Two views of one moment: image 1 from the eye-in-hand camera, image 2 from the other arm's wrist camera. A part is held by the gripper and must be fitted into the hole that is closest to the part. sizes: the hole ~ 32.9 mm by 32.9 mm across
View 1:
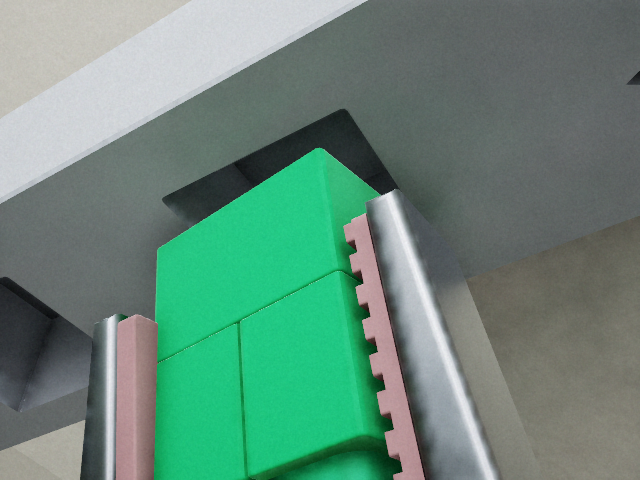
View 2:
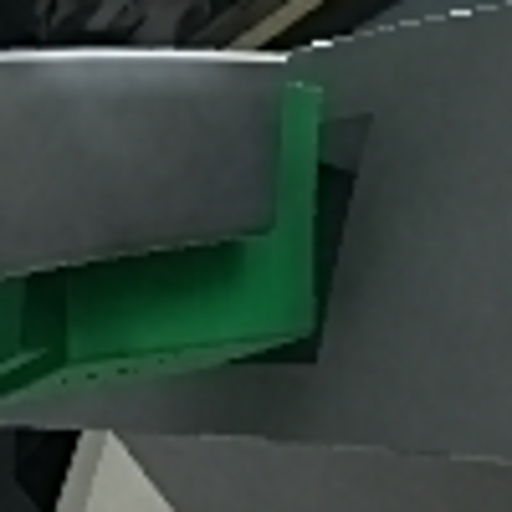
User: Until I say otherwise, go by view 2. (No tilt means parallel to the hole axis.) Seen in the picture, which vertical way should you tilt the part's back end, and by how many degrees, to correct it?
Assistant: Up, 11°
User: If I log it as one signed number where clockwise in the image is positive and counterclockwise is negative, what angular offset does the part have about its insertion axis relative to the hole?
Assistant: -8°
